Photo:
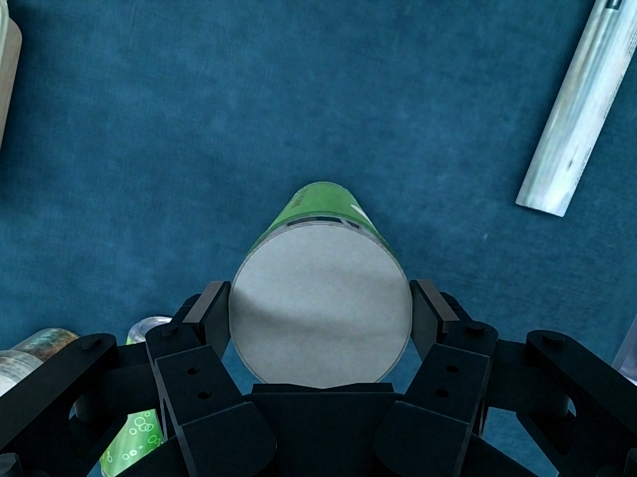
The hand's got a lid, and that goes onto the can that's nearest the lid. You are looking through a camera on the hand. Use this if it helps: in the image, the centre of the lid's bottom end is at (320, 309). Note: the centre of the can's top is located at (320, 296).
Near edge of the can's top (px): (323, 212)
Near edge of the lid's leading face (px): (323, 220)
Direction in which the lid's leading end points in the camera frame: [0.00, -0.12, 0.99]
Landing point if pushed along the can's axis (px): (320, 304)
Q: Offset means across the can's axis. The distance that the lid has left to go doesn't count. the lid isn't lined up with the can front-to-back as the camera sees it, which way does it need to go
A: forward, toward the camera
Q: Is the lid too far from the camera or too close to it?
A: Too far from the camera, by 3.7 mm.
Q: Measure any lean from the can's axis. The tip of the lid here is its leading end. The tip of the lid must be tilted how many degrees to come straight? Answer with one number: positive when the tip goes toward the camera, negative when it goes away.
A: +4.6°
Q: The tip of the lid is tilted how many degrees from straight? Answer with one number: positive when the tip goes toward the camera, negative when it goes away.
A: -4.6°
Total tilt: 4.7 degrees
